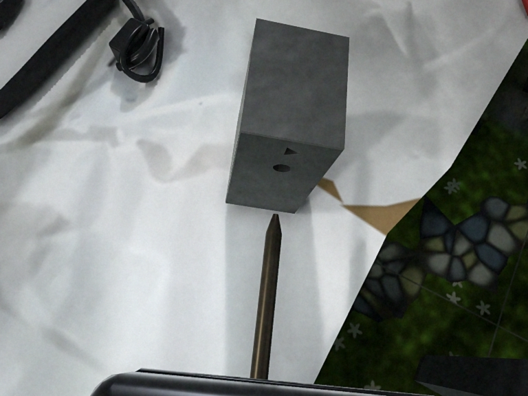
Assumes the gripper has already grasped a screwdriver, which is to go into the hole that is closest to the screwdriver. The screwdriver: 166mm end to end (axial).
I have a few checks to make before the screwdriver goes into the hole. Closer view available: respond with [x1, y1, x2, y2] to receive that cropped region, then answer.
[200, 140, 380, 320]
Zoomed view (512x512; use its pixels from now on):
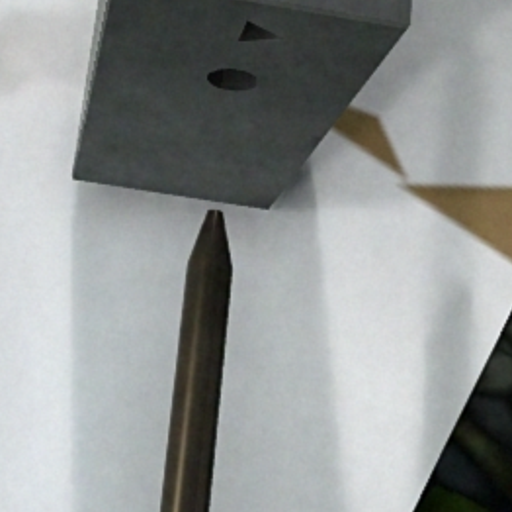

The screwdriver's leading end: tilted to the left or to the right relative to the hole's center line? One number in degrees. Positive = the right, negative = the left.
0

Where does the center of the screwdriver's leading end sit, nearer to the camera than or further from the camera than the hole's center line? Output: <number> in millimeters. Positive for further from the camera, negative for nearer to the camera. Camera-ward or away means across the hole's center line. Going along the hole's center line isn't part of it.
2.2

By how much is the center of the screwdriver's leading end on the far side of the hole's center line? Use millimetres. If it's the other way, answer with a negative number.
2.2

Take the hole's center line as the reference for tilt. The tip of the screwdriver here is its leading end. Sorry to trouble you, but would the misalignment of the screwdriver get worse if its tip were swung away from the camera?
No
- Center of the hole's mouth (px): (232, 80)
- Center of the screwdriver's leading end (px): (215, 211)
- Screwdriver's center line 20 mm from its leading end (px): (198, 374)
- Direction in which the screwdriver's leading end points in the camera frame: [0.11, -0.95, 0.30]

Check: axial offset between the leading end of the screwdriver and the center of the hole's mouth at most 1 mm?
No
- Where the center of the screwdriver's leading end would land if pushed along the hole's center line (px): (228, 86)
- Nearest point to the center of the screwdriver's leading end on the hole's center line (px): (219, 206)
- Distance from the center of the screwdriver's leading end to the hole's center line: 2.2 mm
